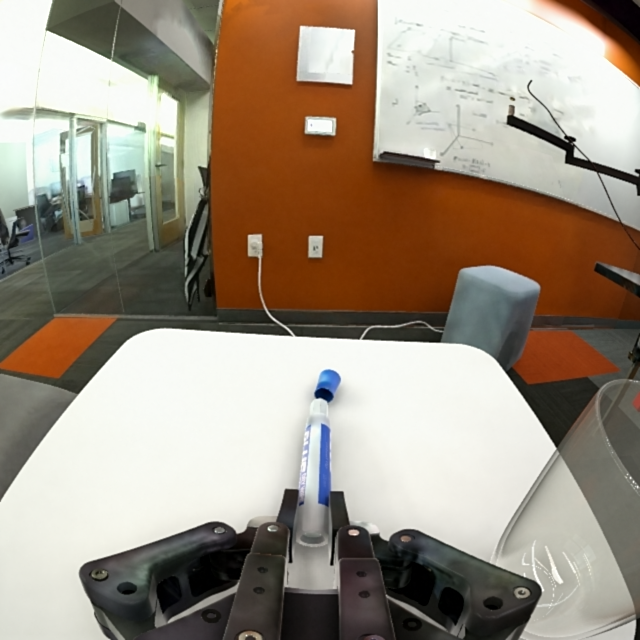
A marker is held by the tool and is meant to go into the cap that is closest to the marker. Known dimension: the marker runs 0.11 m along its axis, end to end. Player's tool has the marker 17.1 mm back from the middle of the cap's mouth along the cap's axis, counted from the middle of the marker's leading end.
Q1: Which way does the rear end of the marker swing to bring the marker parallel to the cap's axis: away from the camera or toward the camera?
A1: away

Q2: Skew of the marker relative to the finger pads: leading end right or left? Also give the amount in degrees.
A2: right, 1°

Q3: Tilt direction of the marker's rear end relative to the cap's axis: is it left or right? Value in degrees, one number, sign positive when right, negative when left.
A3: 10

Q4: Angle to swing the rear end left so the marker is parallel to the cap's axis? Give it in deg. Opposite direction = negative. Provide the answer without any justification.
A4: 10

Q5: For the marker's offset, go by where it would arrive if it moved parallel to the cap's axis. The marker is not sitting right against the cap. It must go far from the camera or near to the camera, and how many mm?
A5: Far from the camera, by 3.9 mm.

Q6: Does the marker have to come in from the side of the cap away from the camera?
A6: No
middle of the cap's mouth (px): (323, 395)
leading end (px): (319, 405)
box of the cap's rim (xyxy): [315, 388, 332, 402]
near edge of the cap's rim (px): (326, 388)
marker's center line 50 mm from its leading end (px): (316, 453)
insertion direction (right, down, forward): [0.23, -0.41, 0.88]
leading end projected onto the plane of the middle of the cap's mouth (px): (324, 391)
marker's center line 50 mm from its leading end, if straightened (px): (300, 455)
